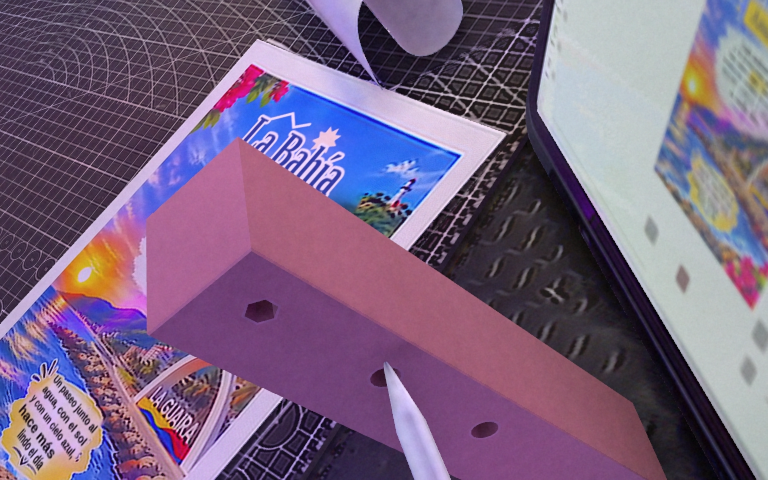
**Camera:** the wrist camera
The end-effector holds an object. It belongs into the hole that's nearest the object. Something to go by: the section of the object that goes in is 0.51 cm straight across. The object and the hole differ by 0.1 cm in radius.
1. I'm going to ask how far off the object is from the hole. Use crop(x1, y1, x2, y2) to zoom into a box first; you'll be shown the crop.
crop(290, 290, 480, 480)
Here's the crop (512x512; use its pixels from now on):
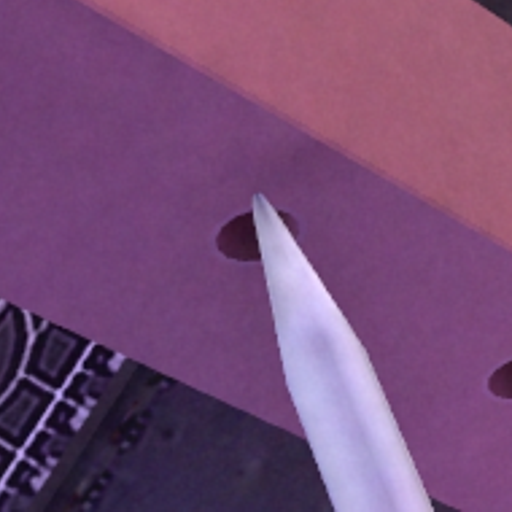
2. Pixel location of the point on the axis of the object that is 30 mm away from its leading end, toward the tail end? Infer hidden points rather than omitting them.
(372, 478)
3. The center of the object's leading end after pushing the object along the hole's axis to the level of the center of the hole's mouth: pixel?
(250, 166)
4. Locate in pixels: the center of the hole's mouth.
(257, 235)
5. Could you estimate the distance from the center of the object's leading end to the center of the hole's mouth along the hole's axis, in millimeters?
3 mm
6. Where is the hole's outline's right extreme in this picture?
(299, 225)
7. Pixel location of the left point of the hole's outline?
(216, 245)
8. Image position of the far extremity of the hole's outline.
(263, 259)
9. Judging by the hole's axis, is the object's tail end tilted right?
Yes
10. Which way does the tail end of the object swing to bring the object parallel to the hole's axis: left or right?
Left
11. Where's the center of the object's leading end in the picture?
(257, 197)
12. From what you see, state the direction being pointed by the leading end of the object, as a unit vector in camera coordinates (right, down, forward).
[-0.27, -0.56, 0.79]
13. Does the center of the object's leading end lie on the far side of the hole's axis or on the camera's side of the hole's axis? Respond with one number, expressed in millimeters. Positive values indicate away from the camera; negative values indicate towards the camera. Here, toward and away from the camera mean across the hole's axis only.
-9
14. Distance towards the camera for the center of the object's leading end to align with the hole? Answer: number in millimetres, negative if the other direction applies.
-9
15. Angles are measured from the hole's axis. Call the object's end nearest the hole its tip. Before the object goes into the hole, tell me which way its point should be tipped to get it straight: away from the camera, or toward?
Toward
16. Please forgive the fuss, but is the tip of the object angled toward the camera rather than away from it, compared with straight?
No
